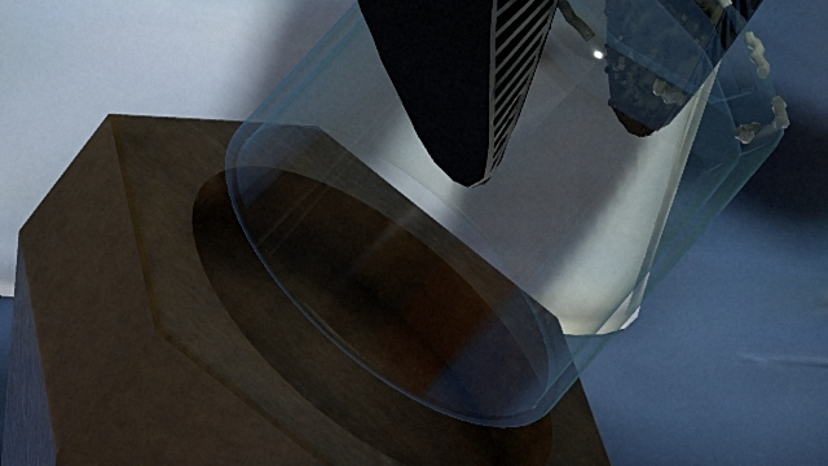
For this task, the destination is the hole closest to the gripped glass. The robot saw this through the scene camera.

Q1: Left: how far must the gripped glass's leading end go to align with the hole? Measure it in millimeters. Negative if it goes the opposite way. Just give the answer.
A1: -3.6
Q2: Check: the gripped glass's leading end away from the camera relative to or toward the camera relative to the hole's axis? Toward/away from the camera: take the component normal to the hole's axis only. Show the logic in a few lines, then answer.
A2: Leading end at (394, 268), hole at (376, 322)
Gap along the axis ≈ 8.6 mm
Pushed straight in, it lands at (366, 302)
Its miss has a component of 9.5 px away from the camera
Scale that way ≈ 2.48 px/mm
Offset = 9.5 / 2.48 = 3.8 mm
Final answer: Away
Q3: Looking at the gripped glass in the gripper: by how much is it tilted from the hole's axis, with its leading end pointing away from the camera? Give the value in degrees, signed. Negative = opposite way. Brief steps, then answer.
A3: Leading end at (394, 268)
50 mm back along its center line: (572, 71)
If it were straight, that would be at (566, 64)
The difference has a component of 1.3 px toward the camera
At about 2.06 px/mm, that's 1.3 / 2.06 = 0.6 mm
Its rear end leans asin(0.6 / 50) = 1° that way, so its leading end points away from the camera
Final answer: 1
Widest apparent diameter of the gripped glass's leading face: 418 px
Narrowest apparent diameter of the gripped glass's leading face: 183 px
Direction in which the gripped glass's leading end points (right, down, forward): [-0.60, 0.67, 0.43]
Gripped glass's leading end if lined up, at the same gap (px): (404, 289)
